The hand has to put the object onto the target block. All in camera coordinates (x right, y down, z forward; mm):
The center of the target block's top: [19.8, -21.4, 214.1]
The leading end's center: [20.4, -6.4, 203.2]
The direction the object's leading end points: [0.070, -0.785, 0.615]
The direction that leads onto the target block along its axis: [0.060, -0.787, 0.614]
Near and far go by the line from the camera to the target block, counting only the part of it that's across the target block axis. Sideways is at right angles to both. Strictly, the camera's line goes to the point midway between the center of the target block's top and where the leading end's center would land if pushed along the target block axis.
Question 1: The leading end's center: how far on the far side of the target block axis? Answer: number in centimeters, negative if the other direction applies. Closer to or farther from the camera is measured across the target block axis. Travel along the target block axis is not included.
0.08
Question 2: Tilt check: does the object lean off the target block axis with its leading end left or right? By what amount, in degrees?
Right, 1°
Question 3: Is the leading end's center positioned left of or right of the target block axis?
Right
